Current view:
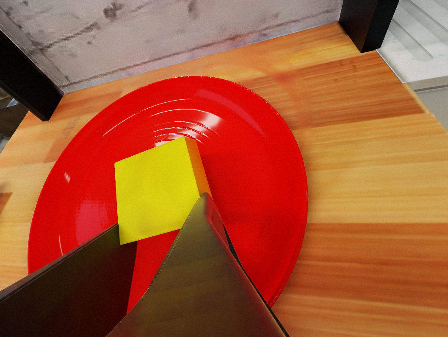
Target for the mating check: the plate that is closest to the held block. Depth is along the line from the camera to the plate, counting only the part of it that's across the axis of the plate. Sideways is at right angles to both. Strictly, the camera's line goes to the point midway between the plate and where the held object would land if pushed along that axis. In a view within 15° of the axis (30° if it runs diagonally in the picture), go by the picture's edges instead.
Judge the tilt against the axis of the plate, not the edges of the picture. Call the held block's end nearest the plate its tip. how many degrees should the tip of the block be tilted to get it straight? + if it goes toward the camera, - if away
+7°

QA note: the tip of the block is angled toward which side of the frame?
Right

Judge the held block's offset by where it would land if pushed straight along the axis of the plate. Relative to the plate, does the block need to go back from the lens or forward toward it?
Back from the lens, 23.1 mm.

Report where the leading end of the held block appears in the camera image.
(172, 181)

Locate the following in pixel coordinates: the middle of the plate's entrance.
(146, 171)

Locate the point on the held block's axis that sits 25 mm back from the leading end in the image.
(151, 170)

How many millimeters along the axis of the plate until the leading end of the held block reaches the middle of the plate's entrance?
5.3 mm

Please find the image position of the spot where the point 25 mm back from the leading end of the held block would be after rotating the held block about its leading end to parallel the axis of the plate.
(153, 160)

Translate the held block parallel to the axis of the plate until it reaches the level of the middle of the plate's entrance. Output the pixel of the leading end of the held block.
(175, 184)
